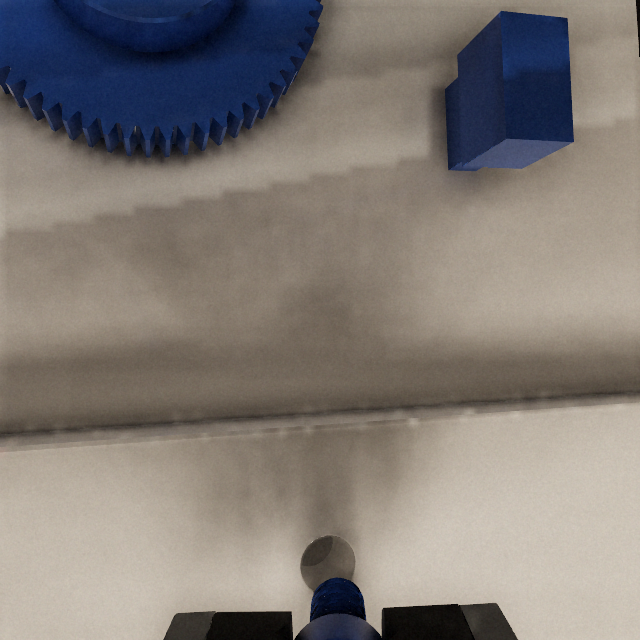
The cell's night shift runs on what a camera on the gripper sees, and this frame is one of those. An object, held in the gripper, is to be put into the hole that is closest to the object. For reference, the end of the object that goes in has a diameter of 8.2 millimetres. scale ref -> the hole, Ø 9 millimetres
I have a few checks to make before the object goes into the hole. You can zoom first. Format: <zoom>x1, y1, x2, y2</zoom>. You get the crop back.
<zoom>250, 450, 440, 640</zoom>
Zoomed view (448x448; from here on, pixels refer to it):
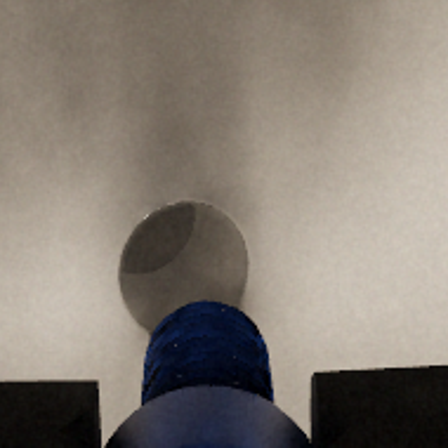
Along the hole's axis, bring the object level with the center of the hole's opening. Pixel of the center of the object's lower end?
[193, 343]
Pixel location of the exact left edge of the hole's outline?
[120, 275]
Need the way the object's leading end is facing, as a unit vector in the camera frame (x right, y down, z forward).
[0.02, 0.06, 1.00]
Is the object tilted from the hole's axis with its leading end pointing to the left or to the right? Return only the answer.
Right
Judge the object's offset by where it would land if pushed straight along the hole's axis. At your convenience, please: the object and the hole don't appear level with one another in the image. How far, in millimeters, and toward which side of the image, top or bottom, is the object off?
Toward the bottom, 4.9 mm
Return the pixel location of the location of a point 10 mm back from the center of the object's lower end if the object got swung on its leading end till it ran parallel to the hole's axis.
[251, 421]
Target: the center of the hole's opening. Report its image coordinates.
[184, 270]
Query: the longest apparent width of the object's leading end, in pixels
128
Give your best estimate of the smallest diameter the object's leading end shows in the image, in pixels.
123
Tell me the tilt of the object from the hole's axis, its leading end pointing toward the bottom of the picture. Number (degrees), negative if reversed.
0
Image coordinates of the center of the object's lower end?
[206, 361]
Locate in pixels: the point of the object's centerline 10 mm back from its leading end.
[208, 423]
